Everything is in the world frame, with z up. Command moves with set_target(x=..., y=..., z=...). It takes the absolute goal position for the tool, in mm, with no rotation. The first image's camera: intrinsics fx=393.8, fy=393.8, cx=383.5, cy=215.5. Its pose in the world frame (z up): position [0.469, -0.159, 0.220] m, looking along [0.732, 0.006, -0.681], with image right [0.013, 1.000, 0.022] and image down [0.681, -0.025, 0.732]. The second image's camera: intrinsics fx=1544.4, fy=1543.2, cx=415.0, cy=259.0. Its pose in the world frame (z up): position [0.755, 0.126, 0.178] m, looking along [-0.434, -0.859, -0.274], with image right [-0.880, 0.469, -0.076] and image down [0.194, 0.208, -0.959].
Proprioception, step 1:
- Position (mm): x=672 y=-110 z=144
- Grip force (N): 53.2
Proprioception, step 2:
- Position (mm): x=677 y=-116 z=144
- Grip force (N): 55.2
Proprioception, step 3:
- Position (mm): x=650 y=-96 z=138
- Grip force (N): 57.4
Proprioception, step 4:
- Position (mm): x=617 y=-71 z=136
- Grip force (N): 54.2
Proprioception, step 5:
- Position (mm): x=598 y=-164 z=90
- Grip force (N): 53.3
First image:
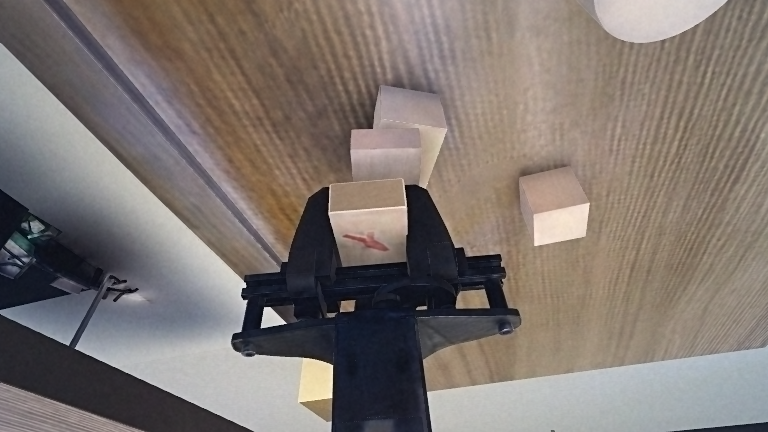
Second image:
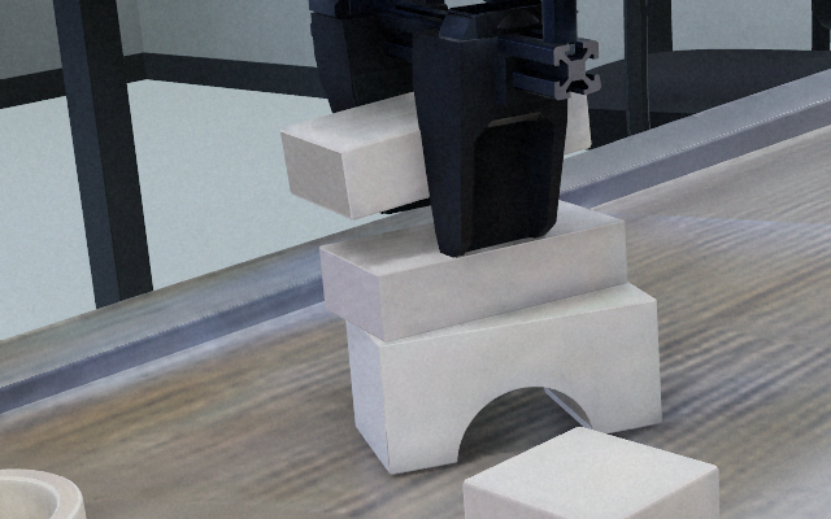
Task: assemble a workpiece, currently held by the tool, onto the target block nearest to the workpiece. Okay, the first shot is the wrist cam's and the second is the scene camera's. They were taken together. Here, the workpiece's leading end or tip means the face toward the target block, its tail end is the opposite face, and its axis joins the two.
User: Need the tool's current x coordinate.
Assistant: 598
